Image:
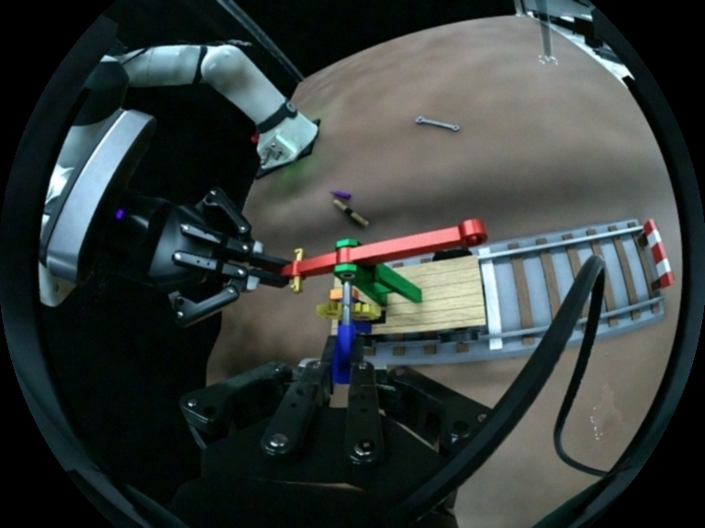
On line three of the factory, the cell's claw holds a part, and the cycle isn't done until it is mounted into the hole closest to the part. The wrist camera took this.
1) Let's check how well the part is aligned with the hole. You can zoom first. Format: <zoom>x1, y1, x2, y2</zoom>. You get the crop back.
<zoom>300, 240, 400, 340</zoom>
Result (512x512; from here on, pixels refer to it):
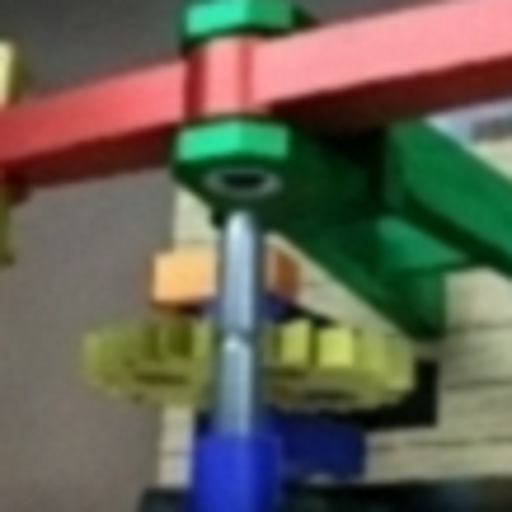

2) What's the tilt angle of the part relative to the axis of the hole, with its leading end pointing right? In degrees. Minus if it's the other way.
-1

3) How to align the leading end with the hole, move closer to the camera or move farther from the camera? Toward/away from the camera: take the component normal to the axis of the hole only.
Farther

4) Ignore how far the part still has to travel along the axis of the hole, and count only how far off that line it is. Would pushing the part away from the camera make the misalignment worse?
No

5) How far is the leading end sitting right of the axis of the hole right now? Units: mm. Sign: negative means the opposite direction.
0

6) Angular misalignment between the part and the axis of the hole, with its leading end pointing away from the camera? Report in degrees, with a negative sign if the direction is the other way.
-2
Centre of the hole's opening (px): (243, 181)
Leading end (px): (243, 217)
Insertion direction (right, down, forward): [0.03, -0.92, 0.38]
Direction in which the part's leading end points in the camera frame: [0.02, -0.94, 0.35]
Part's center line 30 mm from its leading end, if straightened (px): (234, 428)
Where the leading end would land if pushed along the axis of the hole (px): (245, 161)
